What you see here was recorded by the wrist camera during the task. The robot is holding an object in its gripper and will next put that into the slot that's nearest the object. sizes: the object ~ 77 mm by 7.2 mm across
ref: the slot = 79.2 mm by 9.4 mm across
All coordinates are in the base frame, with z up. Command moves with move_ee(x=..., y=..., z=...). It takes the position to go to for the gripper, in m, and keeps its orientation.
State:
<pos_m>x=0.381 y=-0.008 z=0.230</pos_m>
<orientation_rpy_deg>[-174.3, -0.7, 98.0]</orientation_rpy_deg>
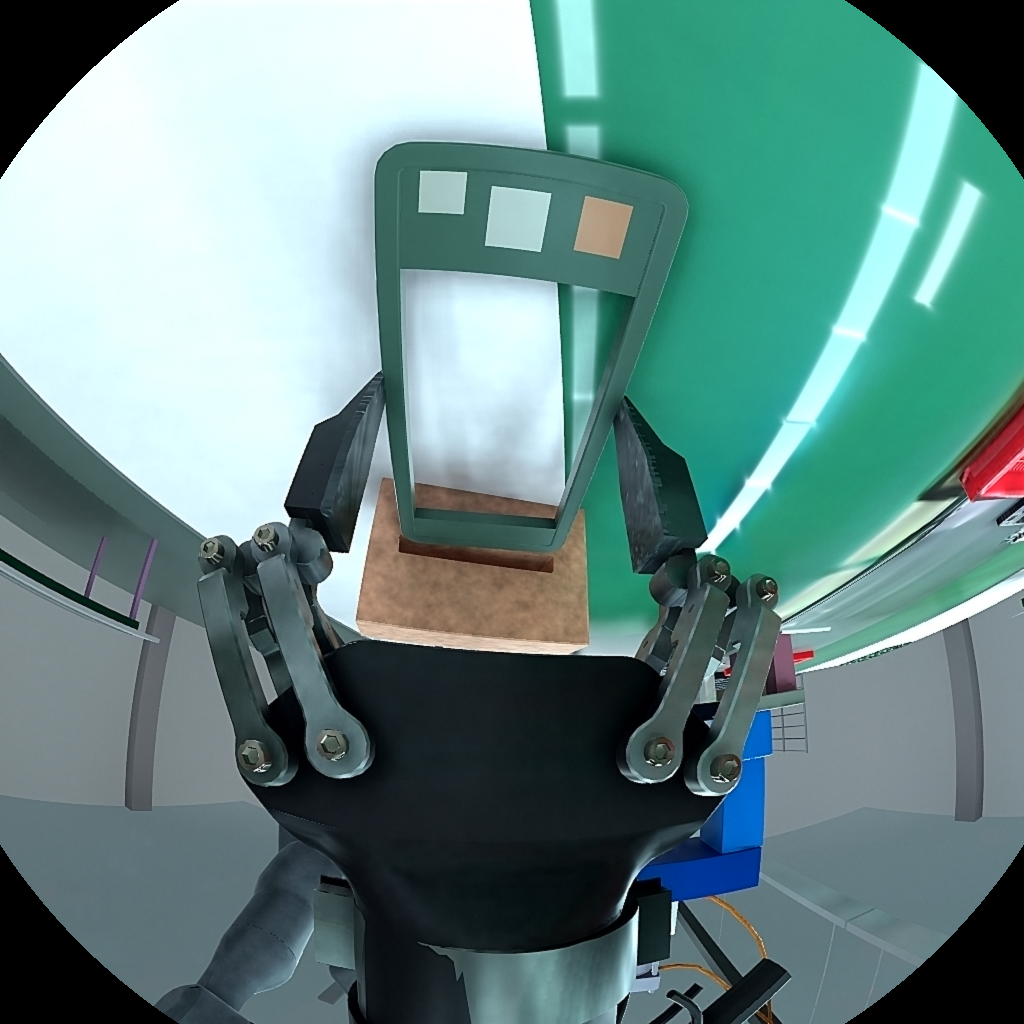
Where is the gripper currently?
x=0.381 y=-0.008 z=0.230
